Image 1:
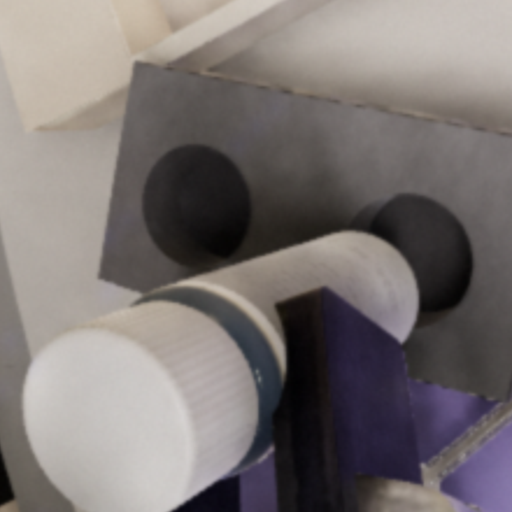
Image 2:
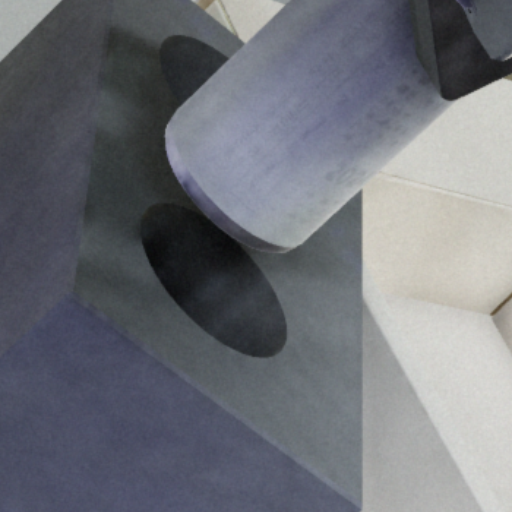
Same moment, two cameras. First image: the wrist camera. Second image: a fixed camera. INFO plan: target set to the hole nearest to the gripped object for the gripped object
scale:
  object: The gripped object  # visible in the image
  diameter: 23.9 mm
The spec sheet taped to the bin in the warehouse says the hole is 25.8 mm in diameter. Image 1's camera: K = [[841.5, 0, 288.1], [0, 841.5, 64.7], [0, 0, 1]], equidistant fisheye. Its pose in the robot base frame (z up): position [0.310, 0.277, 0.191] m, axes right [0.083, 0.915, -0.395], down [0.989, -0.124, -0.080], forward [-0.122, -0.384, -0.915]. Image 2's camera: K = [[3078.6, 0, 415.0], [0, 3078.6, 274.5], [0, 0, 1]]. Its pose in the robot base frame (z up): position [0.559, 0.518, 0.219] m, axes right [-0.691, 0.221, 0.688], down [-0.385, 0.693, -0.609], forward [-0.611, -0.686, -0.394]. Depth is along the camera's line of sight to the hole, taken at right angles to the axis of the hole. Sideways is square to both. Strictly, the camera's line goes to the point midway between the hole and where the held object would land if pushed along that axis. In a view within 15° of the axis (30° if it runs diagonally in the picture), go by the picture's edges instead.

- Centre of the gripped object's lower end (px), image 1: (357, 295)
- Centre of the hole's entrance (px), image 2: (214, 279)
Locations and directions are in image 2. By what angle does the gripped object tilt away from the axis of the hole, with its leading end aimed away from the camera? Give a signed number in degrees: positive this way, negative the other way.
0
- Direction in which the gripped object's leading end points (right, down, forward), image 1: [0.39, 0.07, 0.92]
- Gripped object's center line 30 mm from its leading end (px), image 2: (382, 42)
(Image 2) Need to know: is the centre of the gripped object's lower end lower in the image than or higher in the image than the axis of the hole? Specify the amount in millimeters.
Higher, 8 mm
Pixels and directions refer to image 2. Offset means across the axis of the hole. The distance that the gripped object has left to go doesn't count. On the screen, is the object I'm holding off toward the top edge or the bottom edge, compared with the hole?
top
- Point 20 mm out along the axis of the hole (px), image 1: (372, 278)
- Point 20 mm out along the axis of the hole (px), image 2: (316, 185)
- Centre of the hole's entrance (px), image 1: (405, 261)
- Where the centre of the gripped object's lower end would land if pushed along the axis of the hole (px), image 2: (180, 231)
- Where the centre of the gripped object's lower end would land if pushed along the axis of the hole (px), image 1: (373, 286)
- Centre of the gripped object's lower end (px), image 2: (226, 188)
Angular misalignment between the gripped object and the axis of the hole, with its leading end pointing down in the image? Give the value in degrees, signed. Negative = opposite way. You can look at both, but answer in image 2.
0
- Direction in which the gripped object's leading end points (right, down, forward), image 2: [-0.68, 0.61, 0.40]
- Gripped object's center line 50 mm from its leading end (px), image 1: (229, 364)
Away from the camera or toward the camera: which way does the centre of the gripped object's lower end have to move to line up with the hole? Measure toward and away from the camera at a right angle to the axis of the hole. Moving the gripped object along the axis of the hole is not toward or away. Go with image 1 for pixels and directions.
Toward
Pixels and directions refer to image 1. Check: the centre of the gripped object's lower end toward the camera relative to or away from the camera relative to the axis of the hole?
Away
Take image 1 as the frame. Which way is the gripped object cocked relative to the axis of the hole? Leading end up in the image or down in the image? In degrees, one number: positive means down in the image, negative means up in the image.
0
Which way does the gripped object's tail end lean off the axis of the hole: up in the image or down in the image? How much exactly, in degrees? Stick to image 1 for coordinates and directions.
0°
